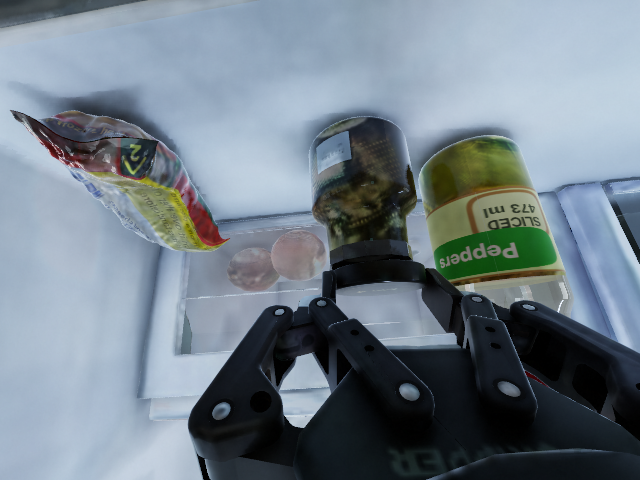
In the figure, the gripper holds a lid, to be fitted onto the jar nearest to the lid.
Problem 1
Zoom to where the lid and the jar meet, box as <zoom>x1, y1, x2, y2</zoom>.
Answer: <zoom>310, 180, 470, 340</zoom>
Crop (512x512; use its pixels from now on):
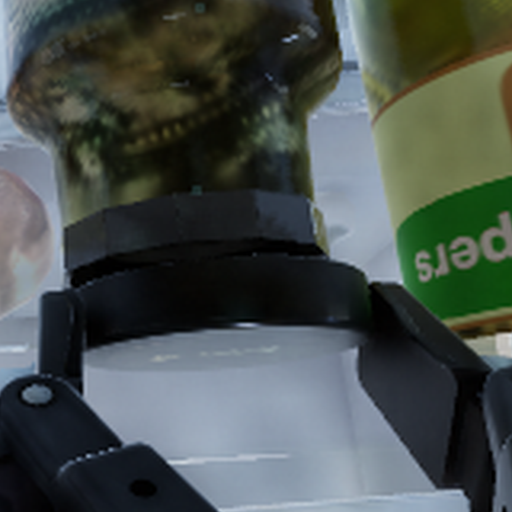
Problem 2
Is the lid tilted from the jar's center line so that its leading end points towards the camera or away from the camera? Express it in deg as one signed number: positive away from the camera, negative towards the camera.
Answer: 1
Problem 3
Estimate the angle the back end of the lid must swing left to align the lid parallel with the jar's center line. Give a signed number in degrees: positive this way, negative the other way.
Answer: -1
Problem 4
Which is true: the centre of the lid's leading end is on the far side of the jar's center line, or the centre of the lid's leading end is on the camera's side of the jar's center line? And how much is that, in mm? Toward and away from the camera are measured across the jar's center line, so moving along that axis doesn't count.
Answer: Hard to tell from this view: somewhere between 2.0 mm to the camera's side and 11.0 mm to the far side. A closer look or another angle would help.
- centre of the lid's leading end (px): (210, 293)
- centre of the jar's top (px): (191, 273)
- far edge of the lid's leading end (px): (212, 318)
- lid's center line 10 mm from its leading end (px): (216, 342)
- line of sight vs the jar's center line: 78 deg
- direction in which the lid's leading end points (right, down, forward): [-0.04, -0.94, 0.33]
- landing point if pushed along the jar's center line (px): (208, 275)
